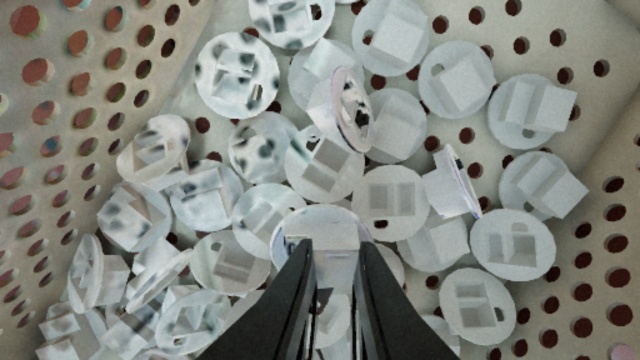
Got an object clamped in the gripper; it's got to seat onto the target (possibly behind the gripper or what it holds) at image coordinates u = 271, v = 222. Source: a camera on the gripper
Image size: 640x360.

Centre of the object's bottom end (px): [321, 245]
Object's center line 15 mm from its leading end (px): [322, 276]
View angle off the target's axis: 17 degrees
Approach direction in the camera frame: [-0.02, -0.14, 0.99]
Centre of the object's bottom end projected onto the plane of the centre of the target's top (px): [319, 220]

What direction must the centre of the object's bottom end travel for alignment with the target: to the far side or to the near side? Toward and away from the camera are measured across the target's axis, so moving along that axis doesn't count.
Far side

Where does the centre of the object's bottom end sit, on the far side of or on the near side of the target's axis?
Near side

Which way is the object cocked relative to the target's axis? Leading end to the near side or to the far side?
Near side

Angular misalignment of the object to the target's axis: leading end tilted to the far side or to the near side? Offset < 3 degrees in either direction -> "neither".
Near side
